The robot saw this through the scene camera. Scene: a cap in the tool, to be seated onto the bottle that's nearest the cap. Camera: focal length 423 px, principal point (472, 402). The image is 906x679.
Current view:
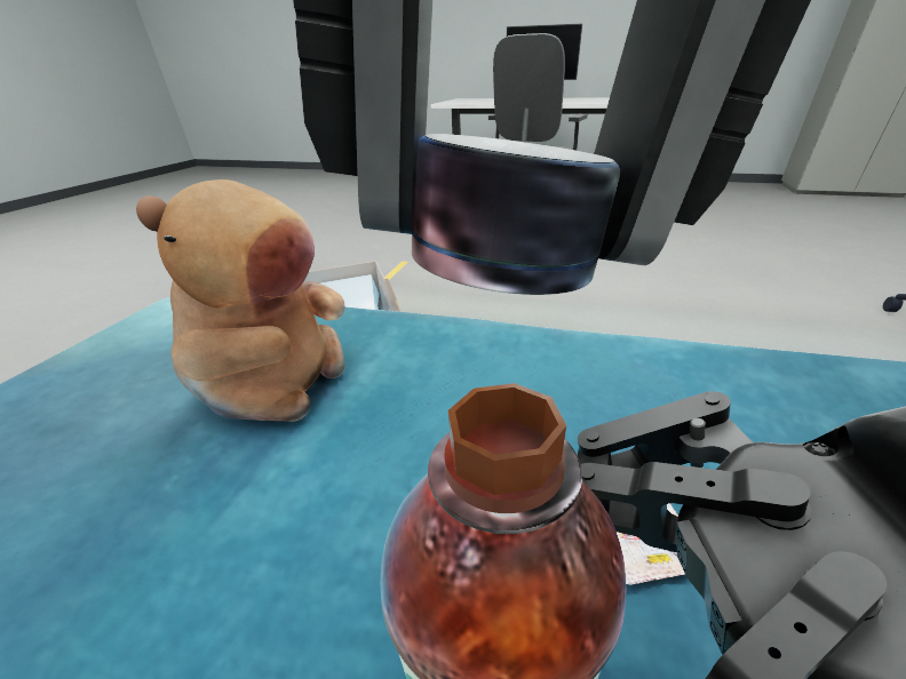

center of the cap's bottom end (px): (502, 261)
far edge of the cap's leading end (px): (503, 239)
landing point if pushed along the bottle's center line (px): (498, 406)
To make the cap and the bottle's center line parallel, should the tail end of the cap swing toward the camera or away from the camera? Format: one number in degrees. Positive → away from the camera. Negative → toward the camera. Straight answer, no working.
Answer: -4
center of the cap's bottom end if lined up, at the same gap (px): (511, 268)
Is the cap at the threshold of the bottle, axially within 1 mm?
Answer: no
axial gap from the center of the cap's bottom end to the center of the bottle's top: 30 mm
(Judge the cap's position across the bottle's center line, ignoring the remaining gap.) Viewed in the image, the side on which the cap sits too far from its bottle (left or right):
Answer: Left
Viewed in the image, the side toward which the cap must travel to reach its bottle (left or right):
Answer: Right
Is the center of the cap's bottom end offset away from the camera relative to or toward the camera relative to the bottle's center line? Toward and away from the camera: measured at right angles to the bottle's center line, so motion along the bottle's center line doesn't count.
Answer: away
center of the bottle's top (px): (505, 417)
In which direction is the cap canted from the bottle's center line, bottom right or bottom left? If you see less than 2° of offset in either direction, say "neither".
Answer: left
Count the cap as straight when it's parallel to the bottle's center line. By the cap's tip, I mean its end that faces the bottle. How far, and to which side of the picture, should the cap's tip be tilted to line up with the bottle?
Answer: 7° to the right
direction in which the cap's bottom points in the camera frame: [-0.11, 0.81, 0.57]
